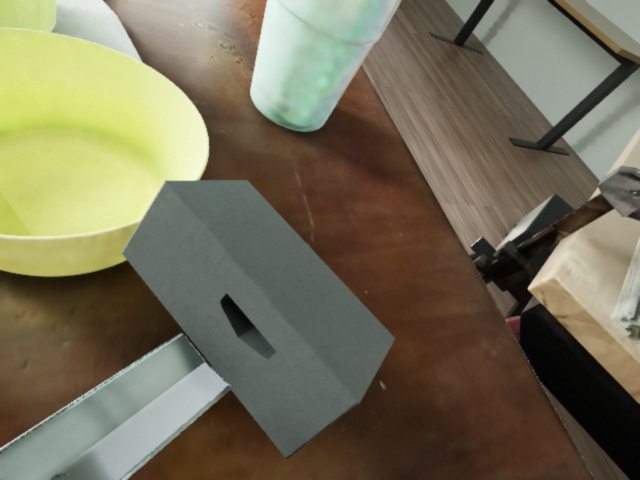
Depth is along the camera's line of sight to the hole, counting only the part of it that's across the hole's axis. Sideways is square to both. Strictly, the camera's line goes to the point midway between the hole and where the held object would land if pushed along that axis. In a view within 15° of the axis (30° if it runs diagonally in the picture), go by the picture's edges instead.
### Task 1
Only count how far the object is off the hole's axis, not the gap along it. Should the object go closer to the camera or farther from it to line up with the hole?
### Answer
Closer
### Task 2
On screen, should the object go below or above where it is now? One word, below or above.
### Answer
above
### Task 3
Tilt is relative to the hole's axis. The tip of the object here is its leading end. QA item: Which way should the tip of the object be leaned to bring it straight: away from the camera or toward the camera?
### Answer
The tip should be leaned 11° toward the camera.
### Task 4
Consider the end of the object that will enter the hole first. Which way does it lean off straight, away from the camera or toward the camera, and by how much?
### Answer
Away from the camera, 11°
